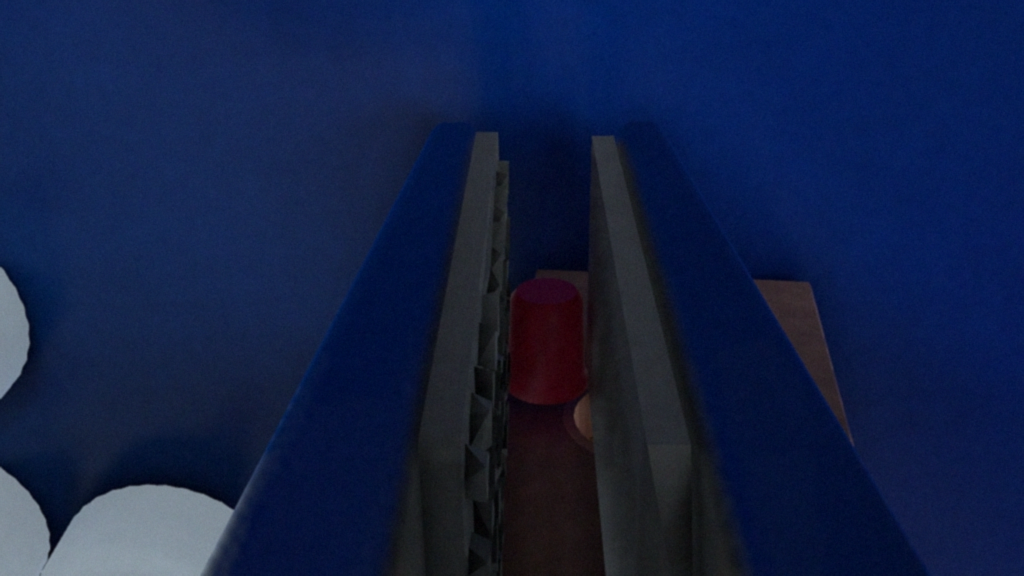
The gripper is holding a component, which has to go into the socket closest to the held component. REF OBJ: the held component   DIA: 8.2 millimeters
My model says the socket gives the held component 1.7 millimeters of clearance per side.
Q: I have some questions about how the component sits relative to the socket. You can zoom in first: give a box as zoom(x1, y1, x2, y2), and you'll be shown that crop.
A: zoom(320, 46, 850, 576)
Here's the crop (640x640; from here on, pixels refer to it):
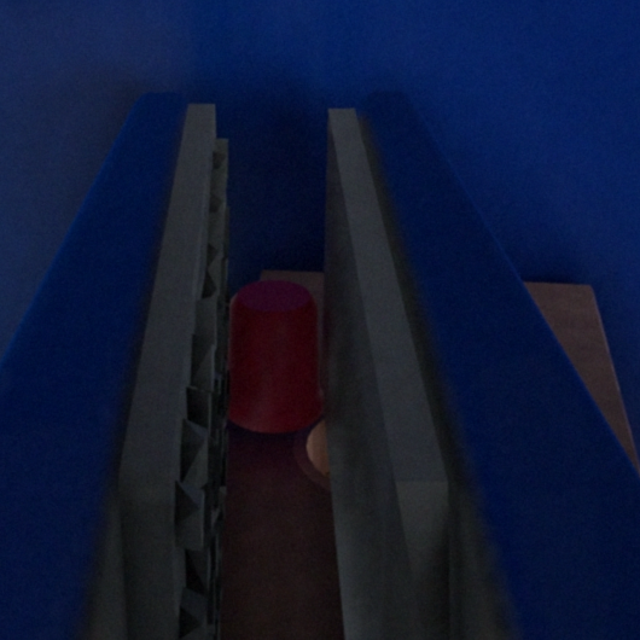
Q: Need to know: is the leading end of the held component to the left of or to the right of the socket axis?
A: left
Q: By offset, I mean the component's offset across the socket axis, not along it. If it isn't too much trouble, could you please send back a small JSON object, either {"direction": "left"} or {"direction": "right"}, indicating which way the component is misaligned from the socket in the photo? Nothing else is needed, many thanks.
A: {"direction": "left"}
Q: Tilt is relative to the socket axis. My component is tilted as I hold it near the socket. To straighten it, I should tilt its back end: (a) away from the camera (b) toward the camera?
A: b
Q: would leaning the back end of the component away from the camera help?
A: no
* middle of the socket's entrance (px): (376, 447)
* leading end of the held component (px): (273, 406)
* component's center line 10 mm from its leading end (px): (273, 295)
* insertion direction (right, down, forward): [0.02, 0.87, 0.49]
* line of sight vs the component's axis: 59°
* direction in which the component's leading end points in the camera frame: [0.01, 0.90, 0.43]
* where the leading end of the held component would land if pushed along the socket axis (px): (273, 448)
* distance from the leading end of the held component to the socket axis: 9 mm
